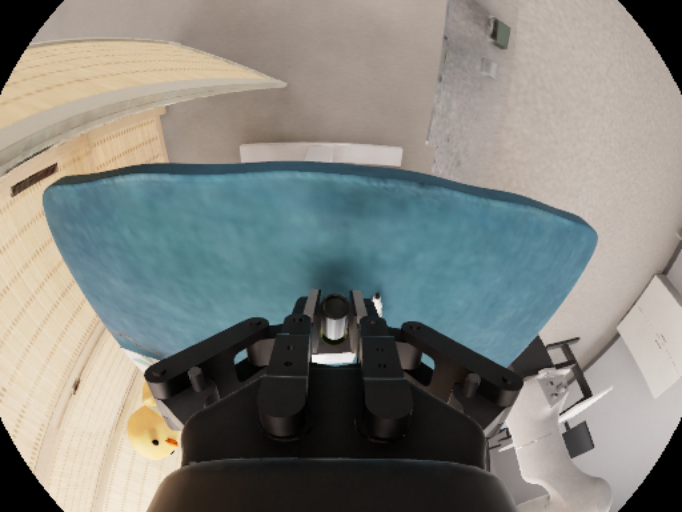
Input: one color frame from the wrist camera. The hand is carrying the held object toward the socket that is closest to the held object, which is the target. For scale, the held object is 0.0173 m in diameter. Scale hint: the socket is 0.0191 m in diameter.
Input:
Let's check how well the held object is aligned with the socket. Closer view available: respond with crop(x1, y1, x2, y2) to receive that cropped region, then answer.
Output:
crop(270, 240, 410, 380)
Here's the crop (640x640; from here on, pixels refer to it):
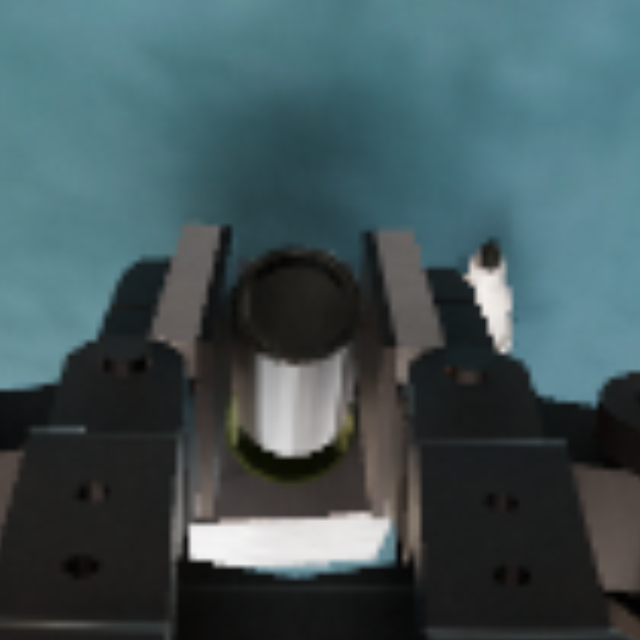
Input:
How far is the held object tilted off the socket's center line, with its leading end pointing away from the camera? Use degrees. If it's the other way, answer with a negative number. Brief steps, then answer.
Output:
Leading end at (292, 401)
30 mm back along its center line: (295, 330)
If it were straight, that would be at (297, 328)
The difference has a component of 2.2 px toward the camera
At about 7.14 px/mm, that's 2.2 / 7.14 = 0.3 mm
Its back end leans asin(0.3 / 30) = 1° that way, so its leading end points away from the camera
=> 1
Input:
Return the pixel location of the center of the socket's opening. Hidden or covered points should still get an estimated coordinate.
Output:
(289, 422)
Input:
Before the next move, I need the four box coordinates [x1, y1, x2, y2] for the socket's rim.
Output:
[229, 365, 350, 480]
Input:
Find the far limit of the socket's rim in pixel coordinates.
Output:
(293, 365)
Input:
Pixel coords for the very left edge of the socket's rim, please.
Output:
(229, 417)
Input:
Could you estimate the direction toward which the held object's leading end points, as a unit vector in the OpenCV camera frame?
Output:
[-0.04, 0.55, 0.83]
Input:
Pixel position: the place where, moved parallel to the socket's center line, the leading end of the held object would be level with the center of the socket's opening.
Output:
(291, 416)
